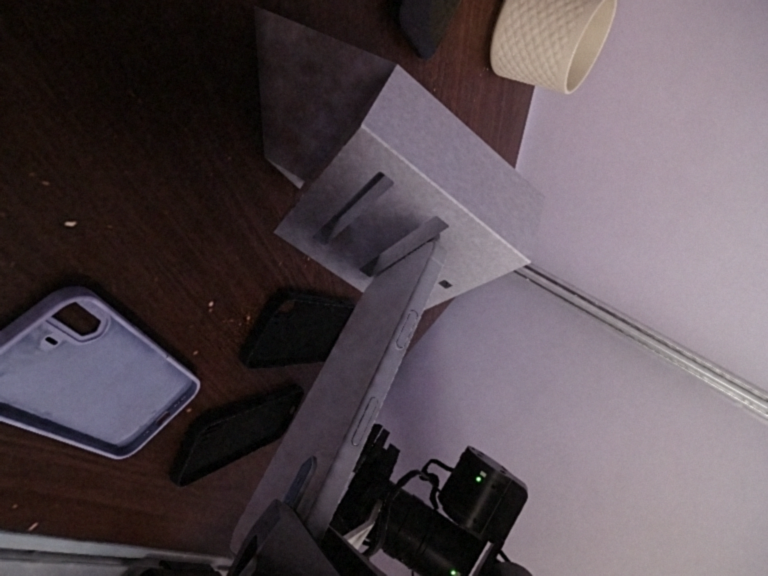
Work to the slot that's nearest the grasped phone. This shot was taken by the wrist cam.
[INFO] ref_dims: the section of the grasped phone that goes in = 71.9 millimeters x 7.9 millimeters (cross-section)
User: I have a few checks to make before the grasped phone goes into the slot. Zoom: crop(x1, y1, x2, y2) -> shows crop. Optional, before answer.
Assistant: crop(190, 130, 610, 550)
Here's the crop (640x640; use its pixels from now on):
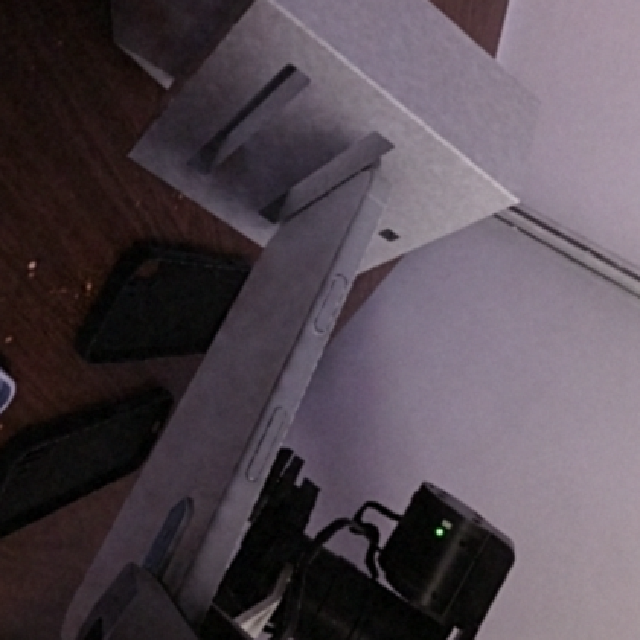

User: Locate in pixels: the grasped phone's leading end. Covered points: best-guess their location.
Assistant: (330, 203)

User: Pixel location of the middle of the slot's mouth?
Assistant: (318, 183)

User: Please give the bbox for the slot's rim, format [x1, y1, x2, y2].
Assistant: [256, 129, 396, 225]

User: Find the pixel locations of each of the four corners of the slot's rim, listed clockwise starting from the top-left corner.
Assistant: (256, 212), (375, 129), (396, 146), (274, 225)

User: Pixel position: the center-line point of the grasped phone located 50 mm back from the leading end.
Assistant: (270, 323)

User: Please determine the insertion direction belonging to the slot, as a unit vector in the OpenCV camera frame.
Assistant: [0.33, -0.78, 0.52]

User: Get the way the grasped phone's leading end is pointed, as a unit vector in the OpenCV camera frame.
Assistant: [0.39, -0.76, 0.52]

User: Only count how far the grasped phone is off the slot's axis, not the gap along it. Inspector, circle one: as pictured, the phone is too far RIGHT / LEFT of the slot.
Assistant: Right

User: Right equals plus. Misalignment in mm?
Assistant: 6.3 mm

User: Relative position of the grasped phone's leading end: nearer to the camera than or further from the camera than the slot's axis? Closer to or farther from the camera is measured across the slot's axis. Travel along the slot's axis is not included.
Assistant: further

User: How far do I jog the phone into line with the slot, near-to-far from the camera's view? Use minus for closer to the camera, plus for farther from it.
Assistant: -3.9 mm

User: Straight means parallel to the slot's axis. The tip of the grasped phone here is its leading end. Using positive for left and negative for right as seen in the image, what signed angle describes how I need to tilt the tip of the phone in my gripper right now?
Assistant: 4°

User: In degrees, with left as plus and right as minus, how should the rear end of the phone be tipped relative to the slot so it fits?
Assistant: -4°

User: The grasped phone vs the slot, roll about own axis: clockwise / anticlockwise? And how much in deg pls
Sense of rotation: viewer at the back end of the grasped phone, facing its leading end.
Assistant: anticlockwise, 2 degrees

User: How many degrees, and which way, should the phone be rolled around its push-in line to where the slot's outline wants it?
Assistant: 2° clockwise.

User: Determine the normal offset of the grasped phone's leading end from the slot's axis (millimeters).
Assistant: 7.4 mm
